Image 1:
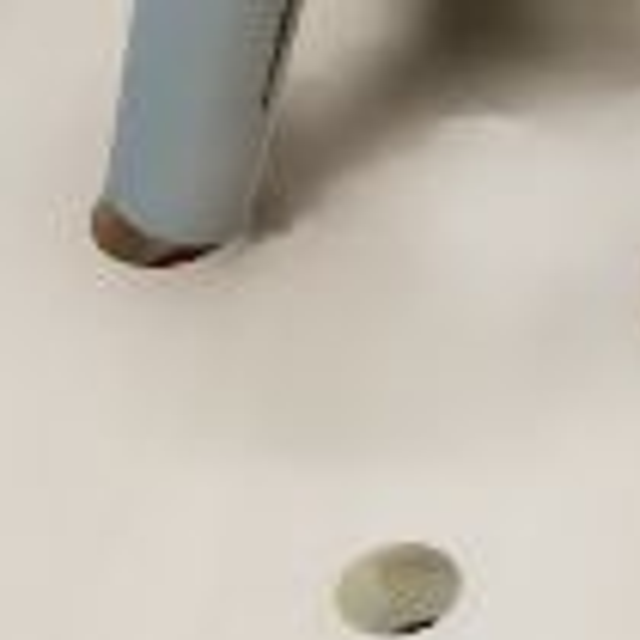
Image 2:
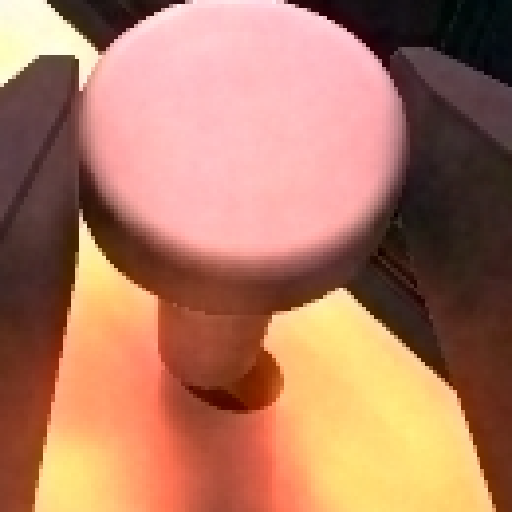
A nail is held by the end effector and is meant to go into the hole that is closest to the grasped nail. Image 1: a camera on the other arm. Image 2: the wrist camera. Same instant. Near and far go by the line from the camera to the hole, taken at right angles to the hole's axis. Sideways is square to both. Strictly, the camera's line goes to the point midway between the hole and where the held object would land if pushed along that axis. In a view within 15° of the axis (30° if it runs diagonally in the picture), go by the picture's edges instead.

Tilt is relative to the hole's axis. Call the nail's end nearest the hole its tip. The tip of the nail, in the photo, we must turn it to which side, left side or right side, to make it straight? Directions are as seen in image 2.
left

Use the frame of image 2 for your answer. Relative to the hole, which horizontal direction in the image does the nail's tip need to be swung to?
Left

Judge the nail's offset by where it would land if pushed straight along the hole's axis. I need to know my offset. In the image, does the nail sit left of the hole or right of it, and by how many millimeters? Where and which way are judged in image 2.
Left of it, 4.1 mm

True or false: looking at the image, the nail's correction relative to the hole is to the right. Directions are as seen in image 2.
True

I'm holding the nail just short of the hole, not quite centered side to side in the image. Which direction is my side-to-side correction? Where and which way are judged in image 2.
Rightward.

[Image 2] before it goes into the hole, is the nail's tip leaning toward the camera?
no
